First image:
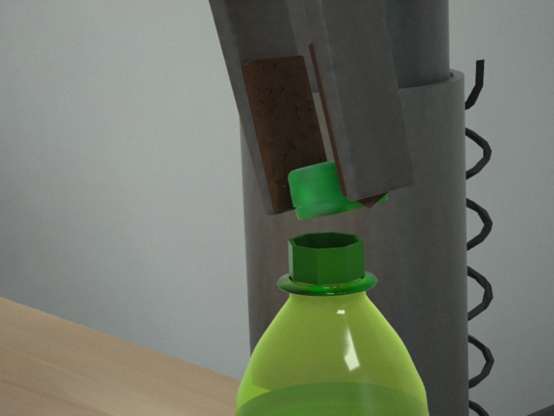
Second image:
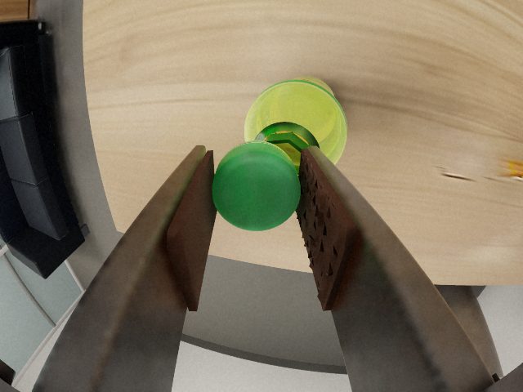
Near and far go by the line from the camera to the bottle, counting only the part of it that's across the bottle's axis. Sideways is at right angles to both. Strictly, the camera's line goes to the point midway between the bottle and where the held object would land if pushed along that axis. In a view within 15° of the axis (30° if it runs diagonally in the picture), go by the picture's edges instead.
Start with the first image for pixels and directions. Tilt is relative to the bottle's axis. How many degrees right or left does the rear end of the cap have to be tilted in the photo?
11° right.
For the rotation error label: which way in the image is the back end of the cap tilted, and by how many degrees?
Left, 11°
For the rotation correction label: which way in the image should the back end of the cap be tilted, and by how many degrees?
Right, 11°
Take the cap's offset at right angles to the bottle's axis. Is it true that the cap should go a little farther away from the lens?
Yes
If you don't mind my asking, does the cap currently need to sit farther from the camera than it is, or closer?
farther
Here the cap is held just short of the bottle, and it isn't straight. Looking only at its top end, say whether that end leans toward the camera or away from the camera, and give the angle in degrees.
Away from the camera, 9°
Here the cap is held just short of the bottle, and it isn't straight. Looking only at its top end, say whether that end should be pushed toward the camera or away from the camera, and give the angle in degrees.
Toward the camera, 9°
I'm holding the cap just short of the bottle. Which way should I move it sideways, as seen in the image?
Left.
